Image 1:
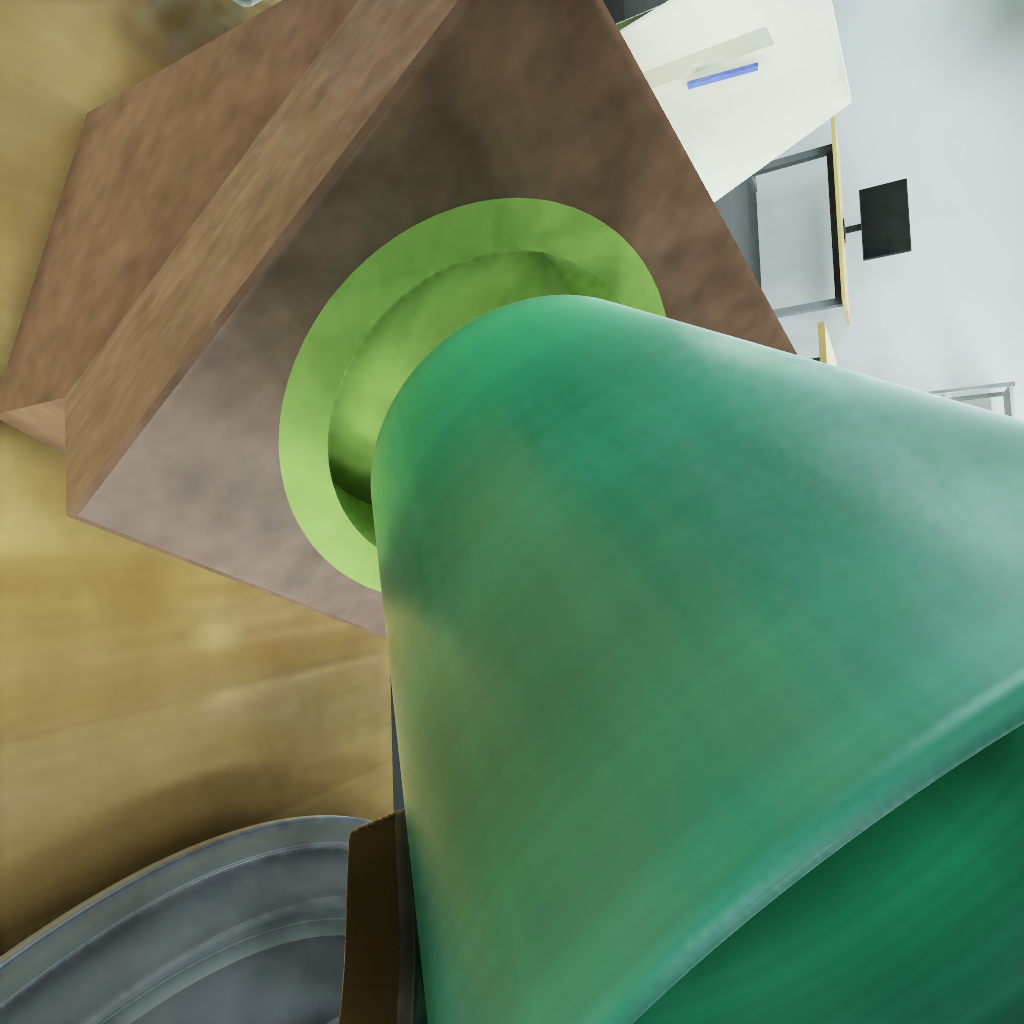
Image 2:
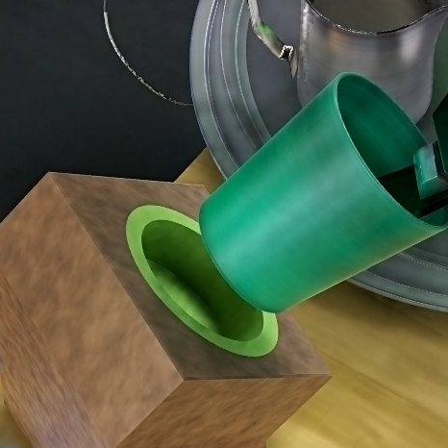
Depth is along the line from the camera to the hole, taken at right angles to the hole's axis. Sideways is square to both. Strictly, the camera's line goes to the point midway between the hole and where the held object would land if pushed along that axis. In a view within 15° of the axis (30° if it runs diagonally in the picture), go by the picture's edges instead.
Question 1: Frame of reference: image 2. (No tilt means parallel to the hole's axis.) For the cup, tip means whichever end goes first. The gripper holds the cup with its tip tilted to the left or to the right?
The tip is tilted to the left.
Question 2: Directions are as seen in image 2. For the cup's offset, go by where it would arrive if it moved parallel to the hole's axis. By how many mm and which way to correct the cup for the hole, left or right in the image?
5 mm left
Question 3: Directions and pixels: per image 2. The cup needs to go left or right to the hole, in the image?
Left
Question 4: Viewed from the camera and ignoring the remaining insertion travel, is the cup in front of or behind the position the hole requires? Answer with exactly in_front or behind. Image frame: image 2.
in_front
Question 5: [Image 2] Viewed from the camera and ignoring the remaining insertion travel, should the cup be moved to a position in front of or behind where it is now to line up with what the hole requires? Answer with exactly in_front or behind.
behind
